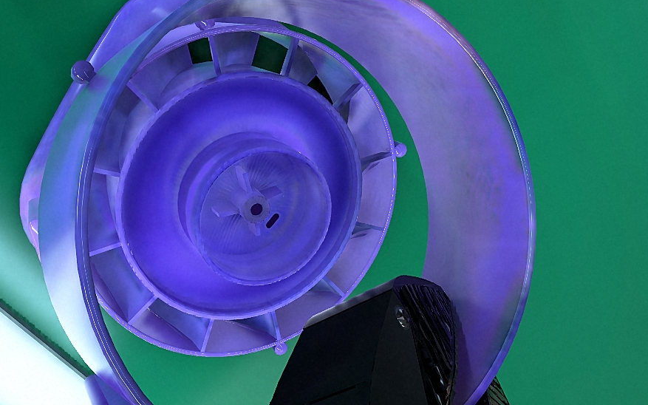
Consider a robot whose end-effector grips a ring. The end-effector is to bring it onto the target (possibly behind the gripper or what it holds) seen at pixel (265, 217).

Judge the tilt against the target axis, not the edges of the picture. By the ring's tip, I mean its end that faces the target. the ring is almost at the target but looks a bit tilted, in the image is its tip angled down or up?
its tip is angled down.
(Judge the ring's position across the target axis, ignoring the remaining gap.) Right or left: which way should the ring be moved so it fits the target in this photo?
right
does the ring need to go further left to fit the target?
no
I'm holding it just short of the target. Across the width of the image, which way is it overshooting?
To the left.
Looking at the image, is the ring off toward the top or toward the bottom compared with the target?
It's off toward the top of the image.
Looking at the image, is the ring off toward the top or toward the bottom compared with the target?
It's off toward the top of the image.
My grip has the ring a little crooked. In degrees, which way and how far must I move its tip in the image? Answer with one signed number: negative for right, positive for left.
-4°
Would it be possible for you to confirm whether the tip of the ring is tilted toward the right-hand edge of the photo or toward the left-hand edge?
It is tilted toward the left-hand edge.
